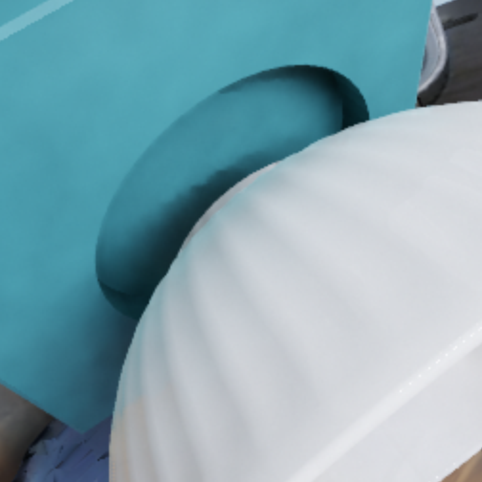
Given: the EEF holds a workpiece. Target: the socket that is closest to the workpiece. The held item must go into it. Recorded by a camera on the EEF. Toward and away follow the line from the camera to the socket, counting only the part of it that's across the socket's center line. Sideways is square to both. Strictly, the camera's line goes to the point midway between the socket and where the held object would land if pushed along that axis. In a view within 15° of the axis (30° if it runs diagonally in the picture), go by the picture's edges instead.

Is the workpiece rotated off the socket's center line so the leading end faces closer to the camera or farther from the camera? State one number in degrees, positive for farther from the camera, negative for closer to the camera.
1
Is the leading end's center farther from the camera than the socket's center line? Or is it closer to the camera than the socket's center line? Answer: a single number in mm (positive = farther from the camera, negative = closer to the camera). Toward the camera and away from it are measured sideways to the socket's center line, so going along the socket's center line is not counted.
13.7
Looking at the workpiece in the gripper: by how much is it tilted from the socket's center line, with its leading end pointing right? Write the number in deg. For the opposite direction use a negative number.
-1
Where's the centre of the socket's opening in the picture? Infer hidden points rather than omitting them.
(242, 215)
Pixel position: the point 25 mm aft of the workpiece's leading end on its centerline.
(320, 309)
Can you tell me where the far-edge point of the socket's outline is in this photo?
(288, 269)
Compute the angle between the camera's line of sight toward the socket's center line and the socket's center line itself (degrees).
56
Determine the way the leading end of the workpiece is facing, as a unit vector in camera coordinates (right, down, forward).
[-0.50, -0.66, 0.56]
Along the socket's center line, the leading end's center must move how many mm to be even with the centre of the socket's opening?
2.0 mm
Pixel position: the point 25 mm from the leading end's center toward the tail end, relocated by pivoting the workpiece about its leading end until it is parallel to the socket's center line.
(319, 311)
